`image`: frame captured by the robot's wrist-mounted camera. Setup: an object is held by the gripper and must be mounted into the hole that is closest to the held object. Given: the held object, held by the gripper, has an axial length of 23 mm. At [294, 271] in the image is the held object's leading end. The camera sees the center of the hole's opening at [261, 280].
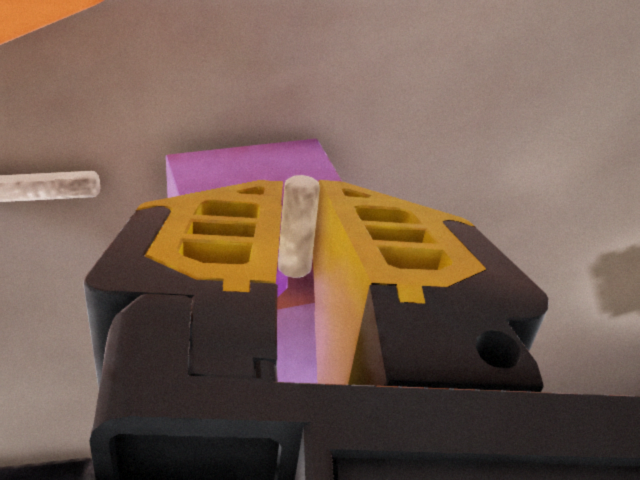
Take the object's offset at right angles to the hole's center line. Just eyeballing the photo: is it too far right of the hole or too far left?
It's too far right.

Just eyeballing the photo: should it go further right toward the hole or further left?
It should go further left.

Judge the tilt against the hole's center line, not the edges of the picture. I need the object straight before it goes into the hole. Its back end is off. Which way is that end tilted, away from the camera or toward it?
Away from the camera.

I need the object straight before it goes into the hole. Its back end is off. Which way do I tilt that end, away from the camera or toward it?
Toward the camera.

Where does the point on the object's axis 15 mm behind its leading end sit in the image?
[299, 213]

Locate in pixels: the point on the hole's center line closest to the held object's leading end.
[262, 266]

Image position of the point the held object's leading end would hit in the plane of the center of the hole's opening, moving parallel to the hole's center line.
[292, 284]

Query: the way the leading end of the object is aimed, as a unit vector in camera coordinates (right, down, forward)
[-0.10, 0.87, 0.49]
